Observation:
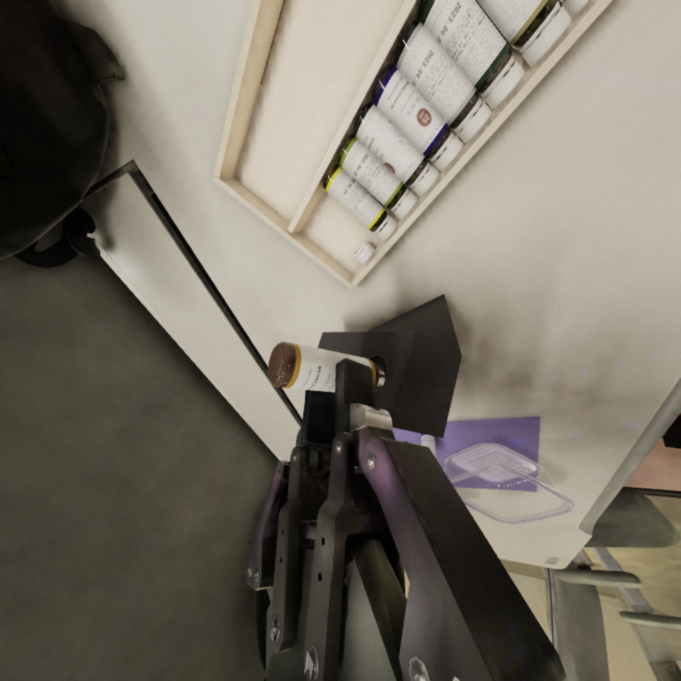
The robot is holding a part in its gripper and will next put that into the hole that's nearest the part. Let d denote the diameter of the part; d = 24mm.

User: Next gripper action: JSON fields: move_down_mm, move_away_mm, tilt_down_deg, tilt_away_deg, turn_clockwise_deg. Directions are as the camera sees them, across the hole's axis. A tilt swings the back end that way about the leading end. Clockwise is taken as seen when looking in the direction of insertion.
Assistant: {"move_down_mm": -3.3, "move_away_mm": 17.0, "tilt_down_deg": -7, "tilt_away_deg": 5, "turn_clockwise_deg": 0}
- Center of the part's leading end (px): (374, 377)
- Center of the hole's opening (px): (373, 372)
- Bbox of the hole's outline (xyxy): [362, 356, 386, 389]
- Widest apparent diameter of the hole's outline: 35 px
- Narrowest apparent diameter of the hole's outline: 23 px
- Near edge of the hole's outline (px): (385, 376)
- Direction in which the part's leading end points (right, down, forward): [0.79, 0.20, 0.58]
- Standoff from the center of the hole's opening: 11.9 mm
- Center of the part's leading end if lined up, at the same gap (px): (362, 368)
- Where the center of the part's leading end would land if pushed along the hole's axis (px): (387, 381)
